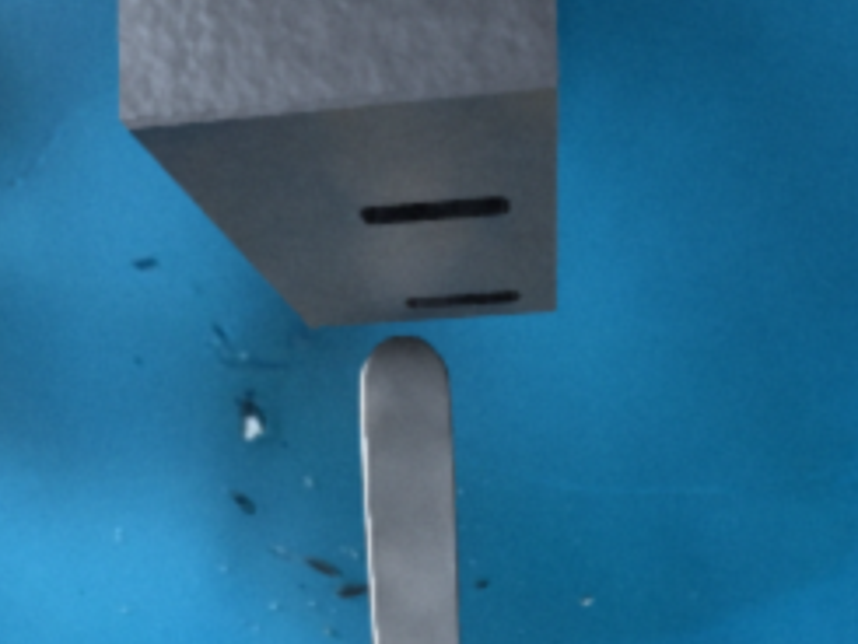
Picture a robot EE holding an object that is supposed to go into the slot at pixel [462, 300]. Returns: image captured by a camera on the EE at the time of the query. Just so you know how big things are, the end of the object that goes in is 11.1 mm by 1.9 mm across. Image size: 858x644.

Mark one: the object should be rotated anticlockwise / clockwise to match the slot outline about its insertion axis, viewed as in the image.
anticlockwise

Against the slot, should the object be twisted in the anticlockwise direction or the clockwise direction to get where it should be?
anticlockwise

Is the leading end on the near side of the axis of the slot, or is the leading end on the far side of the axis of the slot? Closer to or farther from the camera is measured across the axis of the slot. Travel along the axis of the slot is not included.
far side

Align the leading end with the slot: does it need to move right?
yes

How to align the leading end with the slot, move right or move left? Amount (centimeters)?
right, 0.7 cm

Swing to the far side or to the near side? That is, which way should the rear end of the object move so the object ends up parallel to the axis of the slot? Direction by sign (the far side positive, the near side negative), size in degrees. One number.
4

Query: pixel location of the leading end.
[402, 337]

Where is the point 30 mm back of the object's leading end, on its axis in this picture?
[413, 583]

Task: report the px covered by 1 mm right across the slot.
8.7

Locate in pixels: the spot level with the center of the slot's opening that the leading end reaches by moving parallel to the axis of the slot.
[401, 319]

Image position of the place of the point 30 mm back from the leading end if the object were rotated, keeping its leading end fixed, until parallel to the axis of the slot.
[408, 584]
